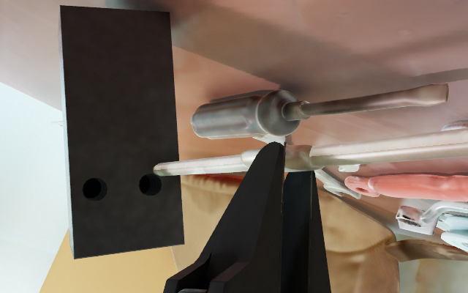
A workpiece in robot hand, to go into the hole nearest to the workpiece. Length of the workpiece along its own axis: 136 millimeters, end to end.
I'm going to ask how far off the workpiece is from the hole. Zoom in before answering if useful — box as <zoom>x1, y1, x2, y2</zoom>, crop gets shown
<zoom>130, 120, 230, 220</zoom>
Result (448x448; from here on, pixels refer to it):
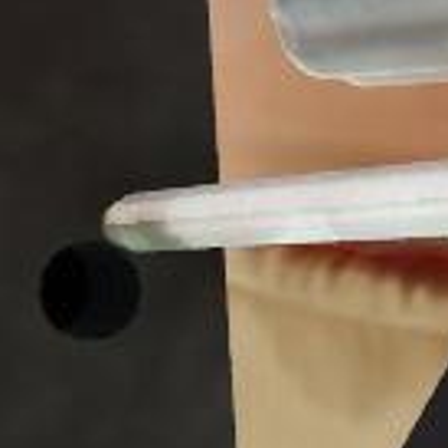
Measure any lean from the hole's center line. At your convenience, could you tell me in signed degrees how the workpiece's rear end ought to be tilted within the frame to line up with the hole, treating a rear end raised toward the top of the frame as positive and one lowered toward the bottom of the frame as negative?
-1.7°
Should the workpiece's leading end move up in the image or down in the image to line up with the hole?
Down
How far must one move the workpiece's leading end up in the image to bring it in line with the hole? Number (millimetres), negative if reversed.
-5.2
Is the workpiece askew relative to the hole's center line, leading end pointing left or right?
Left
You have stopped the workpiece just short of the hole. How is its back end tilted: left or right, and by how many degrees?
Right, 13.4°
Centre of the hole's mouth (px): (90, 290)
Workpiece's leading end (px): (115, 224)
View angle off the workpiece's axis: 25.8°
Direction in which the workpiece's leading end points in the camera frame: [-0.58, 0.08, 0.81]
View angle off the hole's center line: 11.7°
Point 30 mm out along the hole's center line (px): (184, 301)
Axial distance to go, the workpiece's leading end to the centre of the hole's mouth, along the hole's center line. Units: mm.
Can't tell exactly from nearly end-on: roughly 0 to 10 mm. A side view would settle it.
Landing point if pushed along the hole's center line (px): (113, 224)
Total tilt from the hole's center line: 13.5°
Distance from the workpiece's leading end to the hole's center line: 5.5 mm
